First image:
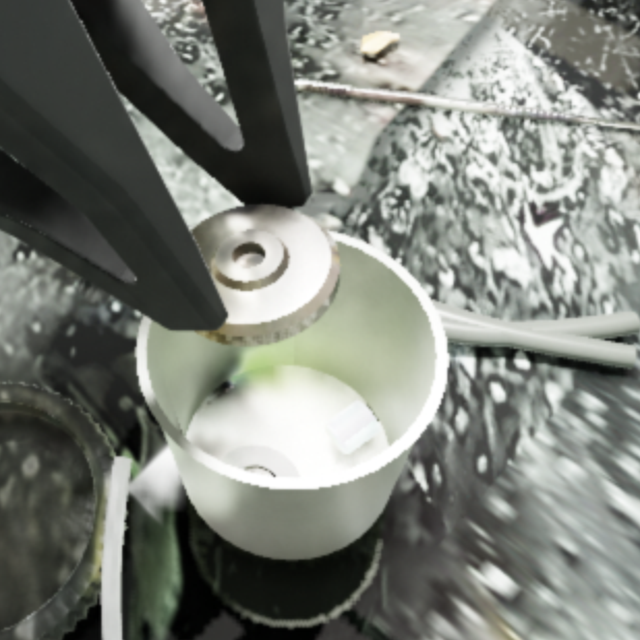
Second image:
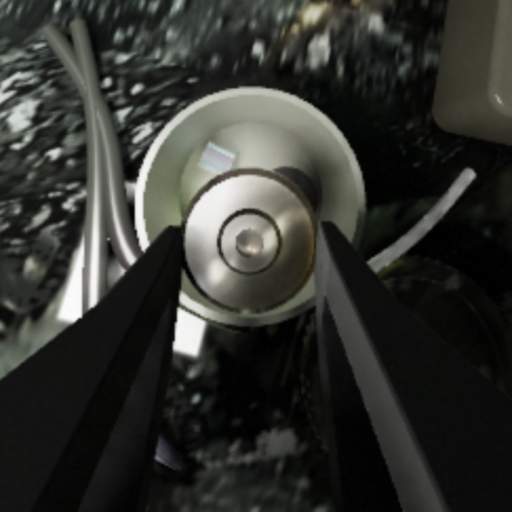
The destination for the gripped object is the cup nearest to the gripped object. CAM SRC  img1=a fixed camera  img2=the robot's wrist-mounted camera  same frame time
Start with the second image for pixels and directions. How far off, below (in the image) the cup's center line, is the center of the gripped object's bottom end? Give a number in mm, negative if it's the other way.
7.1

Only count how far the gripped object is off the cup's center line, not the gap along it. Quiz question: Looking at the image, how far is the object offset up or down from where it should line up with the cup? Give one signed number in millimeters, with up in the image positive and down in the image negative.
-7.1 mm
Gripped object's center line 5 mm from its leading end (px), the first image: (250, 262)
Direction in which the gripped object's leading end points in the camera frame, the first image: [0.21, 0.61, 0.76]
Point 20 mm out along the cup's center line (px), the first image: (287, 282)
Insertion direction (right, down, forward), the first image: [0.14, 0.57, 0.81]
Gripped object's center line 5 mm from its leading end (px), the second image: (249, 240)

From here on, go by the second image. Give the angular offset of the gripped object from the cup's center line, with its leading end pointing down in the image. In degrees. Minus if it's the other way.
-6

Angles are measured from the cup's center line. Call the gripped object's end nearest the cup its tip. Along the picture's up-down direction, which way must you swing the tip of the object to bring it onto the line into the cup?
Downward
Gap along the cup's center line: 16.1 mm
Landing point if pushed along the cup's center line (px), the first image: (255, 327)
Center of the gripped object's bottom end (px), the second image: (249, 236)
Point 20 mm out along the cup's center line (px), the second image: (251, 204)
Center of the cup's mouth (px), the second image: (251, 201)
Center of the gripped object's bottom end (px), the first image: (253, 279)
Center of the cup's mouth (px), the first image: (286, 342)
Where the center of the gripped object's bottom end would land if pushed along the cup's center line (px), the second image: (249, 229)

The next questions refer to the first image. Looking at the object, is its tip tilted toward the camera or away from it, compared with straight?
toward

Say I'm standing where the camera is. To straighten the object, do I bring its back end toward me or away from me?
Toward
